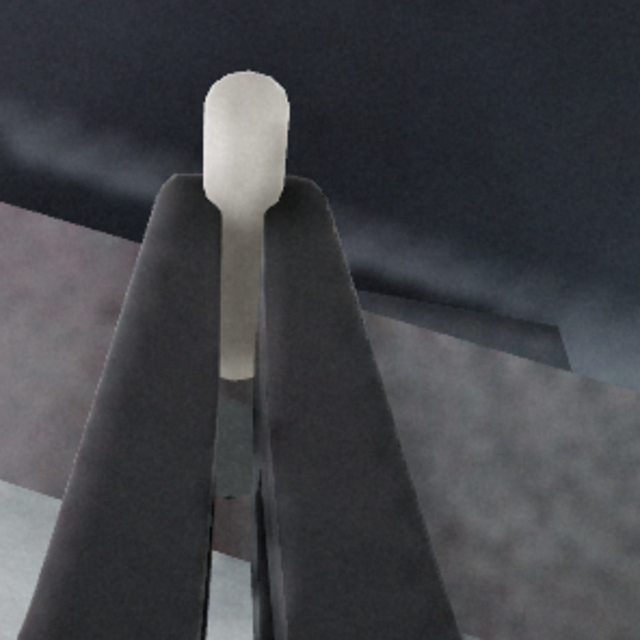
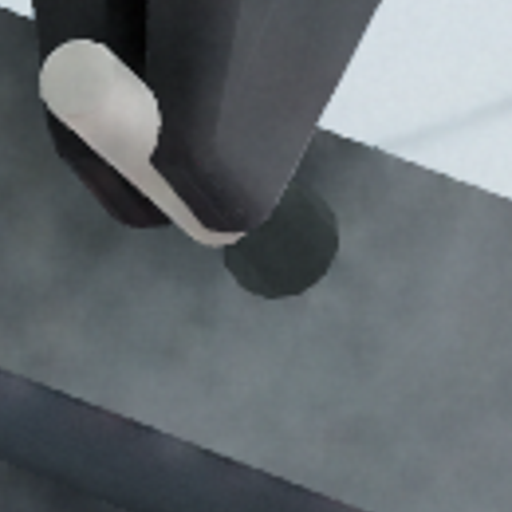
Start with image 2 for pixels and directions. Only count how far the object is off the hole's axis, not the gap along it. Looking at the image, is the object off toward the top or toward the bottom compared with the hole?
It's off toward the bottom of the image.

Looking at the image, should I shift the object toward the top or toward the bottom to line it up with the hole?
Shift it toward the top of the image.
